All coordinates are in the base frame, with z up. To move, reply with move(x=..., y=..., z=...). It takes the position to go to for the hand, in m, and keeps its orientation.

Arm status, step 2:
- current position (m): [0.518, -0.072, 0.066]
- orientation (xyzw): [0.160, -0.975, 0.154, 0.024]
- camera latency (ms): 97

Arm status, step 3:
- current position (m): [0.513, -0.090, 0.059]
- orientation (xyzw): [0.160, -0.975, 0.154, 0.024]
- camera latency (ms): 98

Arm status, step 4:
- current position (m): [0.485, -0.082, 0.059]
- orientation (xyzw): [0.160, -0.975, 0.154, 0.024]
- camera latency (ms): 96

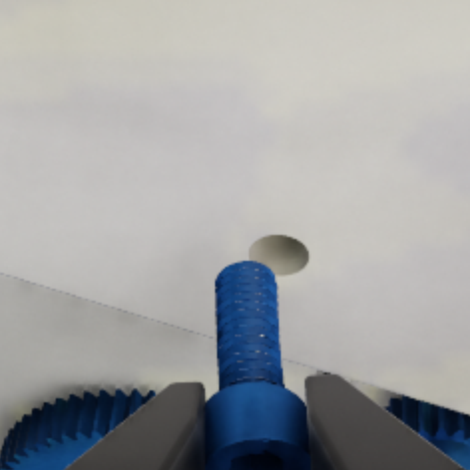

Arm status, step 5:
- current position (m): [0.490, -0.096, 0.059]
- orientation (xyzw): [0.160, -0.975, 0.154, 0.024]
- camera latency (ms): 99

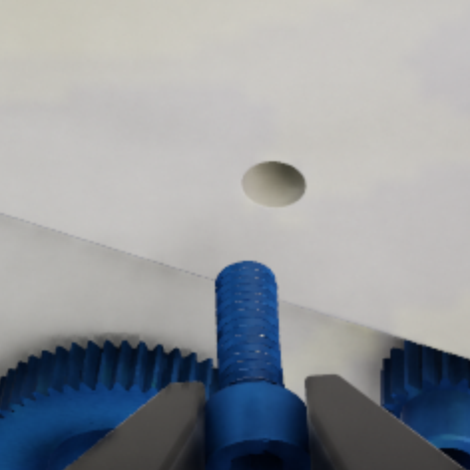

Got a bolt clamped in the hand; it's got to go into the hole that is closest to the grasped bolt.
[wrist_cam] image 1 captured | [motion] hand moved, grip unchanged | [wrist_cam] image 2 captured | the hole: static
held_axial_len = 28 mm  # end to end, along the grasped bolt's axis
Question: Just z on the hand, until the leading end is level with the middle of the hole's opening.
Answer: move(x=0.490, y=-0.096, z=0.037)

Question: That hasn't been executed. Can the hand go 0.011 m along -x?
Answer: move(x=0.479, y=-0.096, z=0.059)
